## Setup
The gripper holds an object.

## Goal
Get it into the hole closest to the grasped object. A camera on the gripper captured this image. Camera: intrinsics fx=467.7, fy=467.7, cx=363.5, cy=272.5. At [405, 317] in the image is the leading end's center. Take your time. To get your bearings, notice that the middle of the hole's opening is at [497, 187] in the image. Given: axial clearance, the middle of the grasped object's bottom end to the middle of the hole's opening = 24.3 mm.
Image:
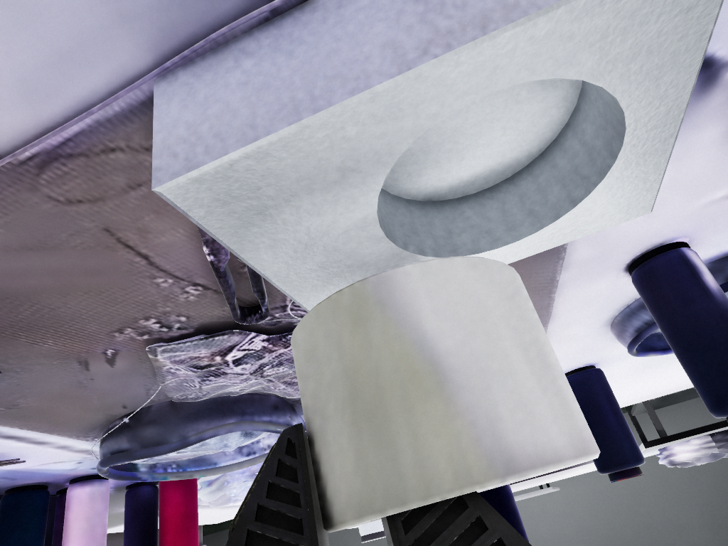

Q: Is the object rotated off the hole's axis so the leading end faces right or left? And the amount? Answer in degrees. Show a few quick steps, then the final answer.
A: Leading end at [405, 317]
30 mm back along its center line: [439, 426]
If it were straight, that would be at [437, 426]
The difference has a component of 1.6 px right
At about 4.03 px/mm, that's 1.6 / 4.03 = 0.4 mm
Its back end leans asin(0.4 / 30) = 1° that way, so its leading end points left
Answer: Left, 1 deg
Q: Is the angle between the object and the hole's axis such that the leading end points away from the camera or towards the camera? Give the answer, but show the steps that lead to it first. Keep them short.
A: If it were straight, the object would be seen about 67° from end-on
It's seen about 69° from end-on
Its back end leans 69 - 67 = 2° away from the camera, so its leading end points towards the camera
Answer: Towards
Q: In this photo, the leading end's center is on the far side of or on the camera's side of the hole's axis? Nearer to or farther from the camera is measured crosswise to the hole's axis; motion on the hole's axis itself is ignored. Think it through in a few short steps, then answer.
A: Leading end at [405, 317], hole at [497, 187]
Gap along the axis ≈ 24.3 mm
Pushed straight in, it lands at [385, 246]
Its miss has a component of 15.4 px away from the camera
Scale that way ≈ 1.92 px/mm
Offset = 15.4 / 1.92 = 8.0 mm
Answer: Far side
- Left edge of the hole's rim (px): [382, 231]
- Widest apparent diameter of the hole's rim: 268 px
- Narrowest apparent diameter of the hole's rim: 147 px
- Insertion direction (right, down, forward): [-0.21, -0.84, 0.50]
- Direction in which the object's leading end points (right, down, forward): [-0.24, -0.85, 0.47]
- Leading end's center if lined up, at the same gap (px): [532, 260]
